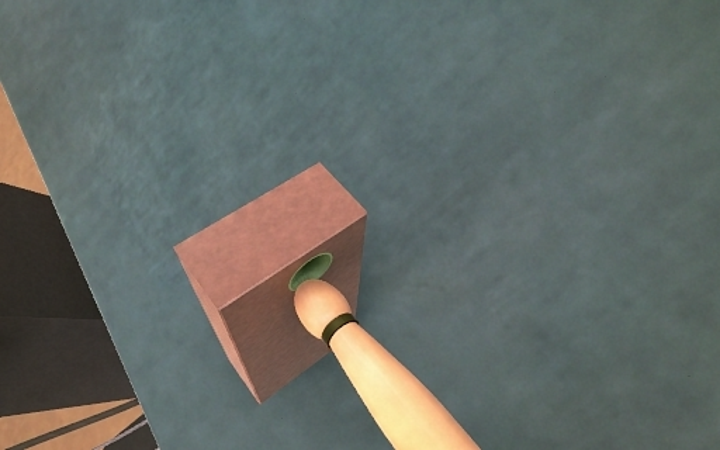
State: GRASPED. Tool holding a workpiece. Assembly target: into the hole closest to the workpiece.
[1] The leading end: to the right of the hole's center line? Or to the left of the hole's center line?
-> Left
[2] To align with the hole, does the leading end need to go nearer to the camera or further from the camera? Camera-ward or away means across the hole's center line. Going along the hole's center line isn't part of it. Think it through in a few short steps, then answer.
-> Leading end at (303, 285), hole at (311, 272)
Gap along the axis ≈ 0.7 mm
Pushed straight in, it lands at (301, 283)
Its miss has a component of 3.0 px further from the camera
Scale that way ≈ 1.29 px/mm
Offset = 3.0 / 1.29 = 2.3 mm
Final answer: Nearer
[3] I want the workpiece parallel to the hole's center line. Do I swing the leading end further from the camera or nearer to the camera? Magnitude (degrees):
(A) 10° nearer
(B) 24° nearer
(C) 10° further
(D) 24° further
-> A
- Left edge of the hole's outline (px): (291, 288)
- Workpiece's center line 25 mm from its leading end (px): (352, 345)
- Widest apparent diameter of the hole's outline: 50 px
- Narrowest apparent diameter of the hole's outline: 19 px
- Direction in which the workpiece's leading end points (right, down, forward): [-0.60, -0.59, 0.54]
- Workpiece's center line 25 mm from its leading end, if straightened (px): (355, 349)
